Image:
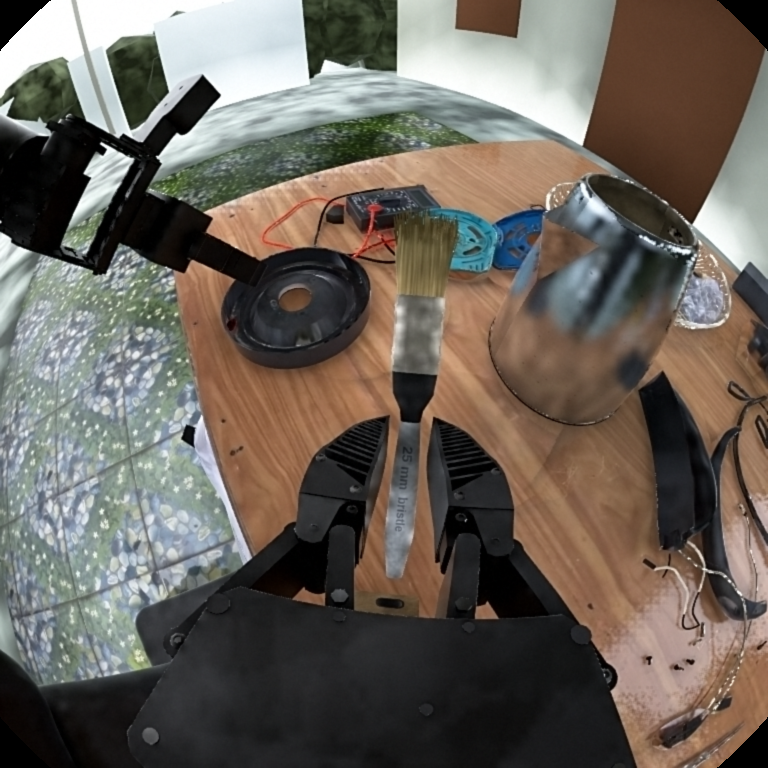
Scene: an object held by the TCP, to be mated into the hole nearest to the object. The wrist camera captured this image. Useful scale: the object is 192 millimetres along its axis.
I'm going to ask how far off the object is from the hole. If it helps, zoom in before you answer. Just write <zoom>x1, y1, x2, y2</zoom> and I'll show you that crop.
<zoom>330, 480, 470, 620</zoom>
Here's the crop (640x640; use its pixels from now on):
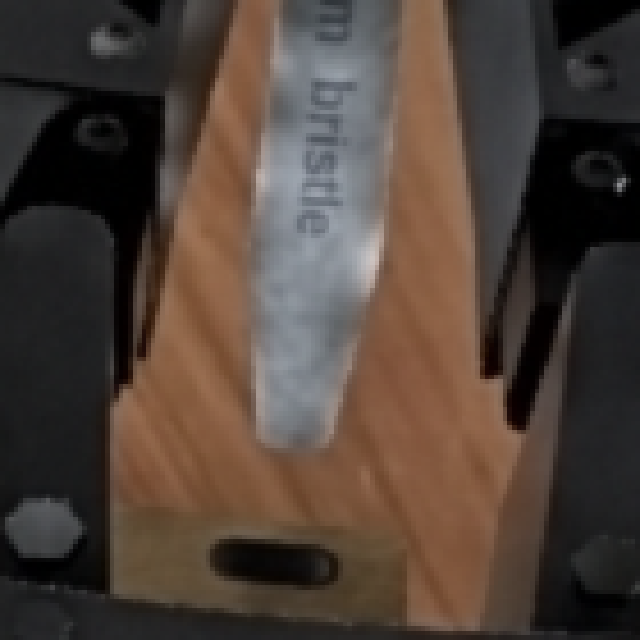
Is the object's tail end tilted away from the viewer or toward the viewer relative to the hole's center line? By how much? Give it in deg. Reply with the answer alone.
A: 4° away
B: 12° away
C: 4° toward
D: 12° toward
D
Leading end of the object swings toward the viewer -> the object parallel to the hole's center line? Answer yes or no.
Yes
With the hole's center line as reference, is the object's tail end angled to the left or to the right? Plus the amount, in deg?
0°
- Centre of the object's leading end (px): (293, 434)
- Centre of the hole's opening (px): (274, 562)
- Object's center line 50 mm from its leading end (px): (330, 104)
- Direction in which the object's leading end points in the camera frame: [-0.07, 0.98, 0.19]
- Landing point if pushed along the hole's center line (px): (277, 561)
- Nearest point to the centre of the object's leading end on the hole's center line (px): (290, 435)
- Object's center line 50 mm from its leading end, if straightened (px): (336, 69)
